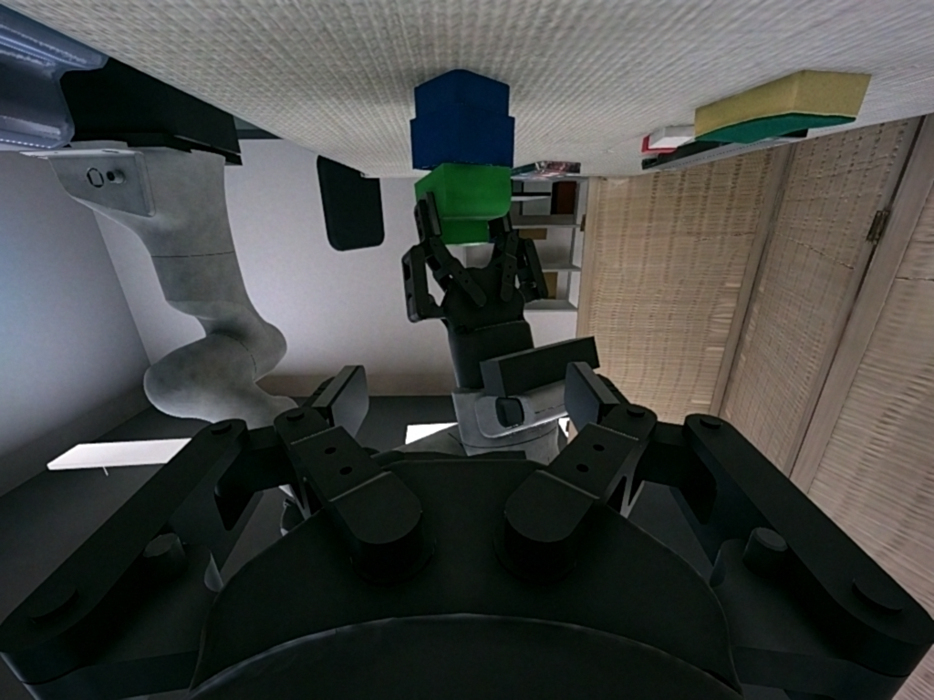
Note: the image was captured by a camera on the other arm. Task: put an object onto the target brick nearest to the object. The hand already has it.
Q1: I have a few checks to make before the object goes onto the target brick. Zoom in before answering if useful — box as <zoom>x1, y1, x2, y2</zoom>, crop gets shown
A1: <zoom>310, 120, 530, 340</zoom>
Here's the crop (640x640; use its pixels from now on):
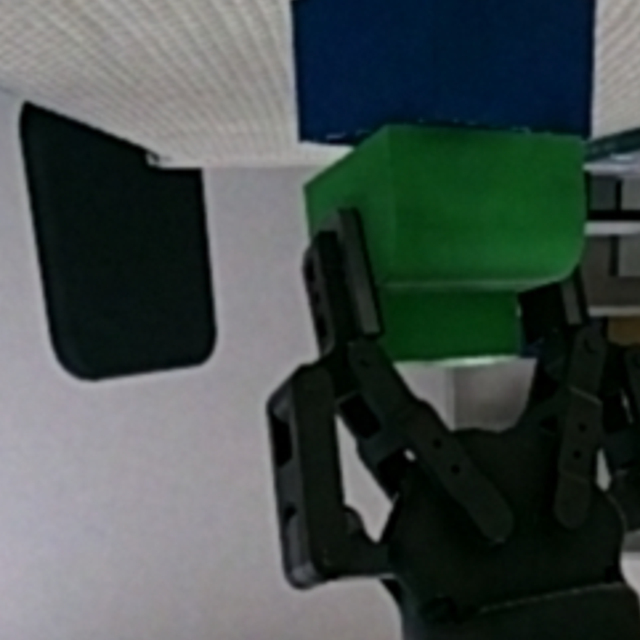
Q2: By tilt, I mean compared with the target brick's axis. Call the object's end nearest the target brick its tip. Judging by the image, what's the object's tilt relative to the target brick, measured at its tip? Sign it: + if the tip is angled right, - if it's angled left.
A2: -5°
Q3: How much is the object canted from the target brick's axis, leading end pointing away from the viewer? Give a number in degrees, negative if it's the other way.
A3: 8
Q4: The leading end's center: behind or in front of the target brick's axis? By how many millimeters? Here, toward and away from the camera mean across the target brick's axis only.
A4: Unclear from this view: somewhere between 18.0 mm in front and 9.0 mm behind. I'd look again from closer, or from another side.
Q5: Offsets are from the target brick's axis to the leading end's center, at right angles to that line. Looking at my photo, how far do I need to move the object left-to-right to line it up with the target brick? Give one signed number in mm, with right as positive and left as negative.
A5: +2.3 mm
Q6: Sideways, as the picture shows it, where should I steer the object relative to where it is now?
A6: Further right
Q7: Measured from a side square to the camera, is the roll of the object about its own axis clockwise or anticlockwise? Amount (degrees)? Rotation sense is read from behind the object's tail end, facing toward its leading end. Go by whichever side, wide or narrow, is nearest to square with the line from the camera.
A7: clockwise, 30°
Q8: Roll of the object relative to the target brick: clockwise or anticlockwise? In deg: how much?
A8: anticlockwise, 13°
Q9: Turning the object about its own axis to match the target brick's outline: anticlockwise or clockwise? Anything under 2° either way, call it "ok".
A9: clockwise
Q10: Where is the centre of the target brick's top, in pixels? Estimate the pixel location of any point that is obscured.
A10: (444, 140)
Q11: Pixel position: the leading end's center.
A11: (436, 161)
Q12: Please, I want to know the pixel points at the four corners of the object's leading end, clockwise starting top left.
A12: (302, 185), (388, 123), (583, 135), (473, 190)
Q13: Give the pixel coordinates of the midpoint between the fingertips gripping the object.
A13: (438, 225)
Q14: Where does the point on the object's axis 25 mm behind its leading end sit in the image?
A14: (444, 250)
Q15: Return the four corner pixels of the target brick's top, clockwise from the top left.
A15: (297, 142), (435, 118), (592, 137), (450, 156)
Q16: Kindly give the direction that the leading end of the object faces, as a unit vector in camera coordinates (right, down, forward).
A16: [-0.09, -0.97, -0.23]
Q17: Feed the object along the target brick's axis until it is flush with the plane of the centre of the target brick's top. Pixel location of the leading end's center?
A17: (436, 139)
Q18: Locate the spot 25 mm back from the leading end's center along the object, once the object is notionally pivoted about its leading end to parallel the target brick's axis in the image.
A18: (438, 251)
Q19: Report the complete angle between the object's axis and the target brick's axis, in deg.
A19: 9°
